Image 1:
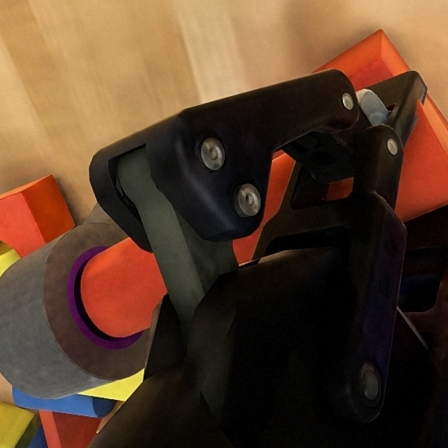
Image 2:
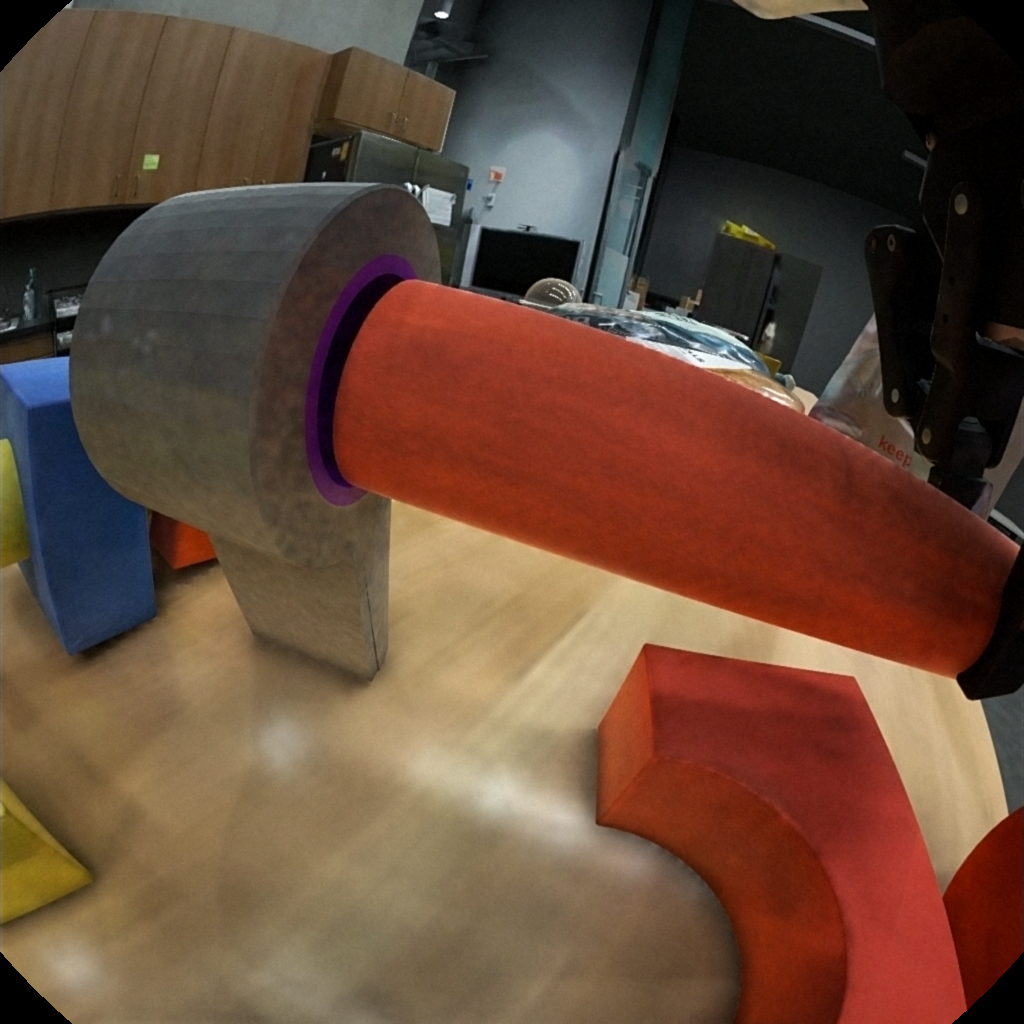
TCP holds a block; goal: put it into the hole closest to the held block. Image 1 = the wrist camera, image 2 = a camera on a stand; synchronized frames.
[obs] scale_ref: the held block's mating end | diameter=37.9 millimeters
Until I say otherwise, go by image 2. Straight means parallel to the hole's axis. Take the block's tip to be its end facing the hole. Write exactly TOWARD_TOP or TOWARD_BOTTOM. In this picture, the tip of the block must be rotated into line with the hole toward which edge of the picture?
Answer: TOWARD_BOTTOM
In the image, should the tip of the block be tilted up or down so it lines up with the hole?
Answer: down
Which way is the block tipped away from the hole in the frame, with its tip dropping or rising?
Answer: rising
